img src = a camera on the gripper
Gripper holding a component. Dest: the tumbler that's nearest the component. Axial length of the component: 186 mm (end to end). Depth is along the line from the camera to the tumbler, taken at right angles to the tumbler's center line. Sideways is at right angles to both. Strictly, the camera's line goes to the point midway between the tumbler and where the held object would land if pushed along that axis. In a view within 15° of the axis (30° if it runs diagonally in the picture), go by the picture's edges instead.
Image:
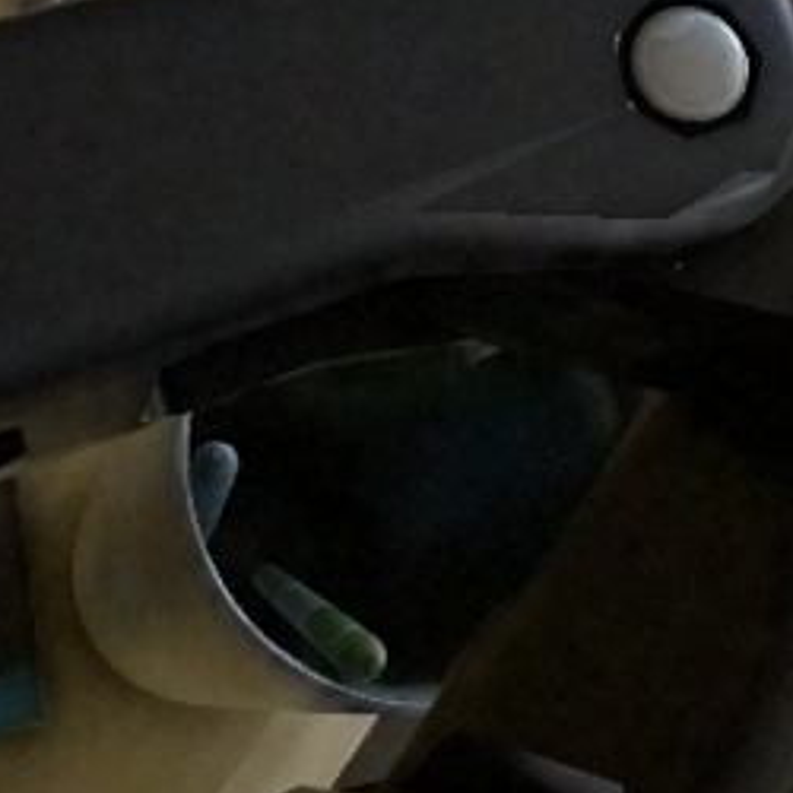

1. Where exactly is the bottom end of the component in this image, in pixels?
[463, 344]
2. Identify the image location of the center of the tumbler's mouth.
[437, 445]
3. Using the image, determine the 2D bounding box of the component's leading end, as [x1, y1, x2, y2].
[442, 324, 483, 365]
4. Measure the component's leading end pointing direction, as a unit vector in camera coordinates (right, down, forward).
[-0.42, 0.32, 0.85]
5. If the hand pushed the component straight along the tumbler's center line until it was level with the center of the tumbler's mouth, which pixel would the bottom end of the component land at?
[417, 375]
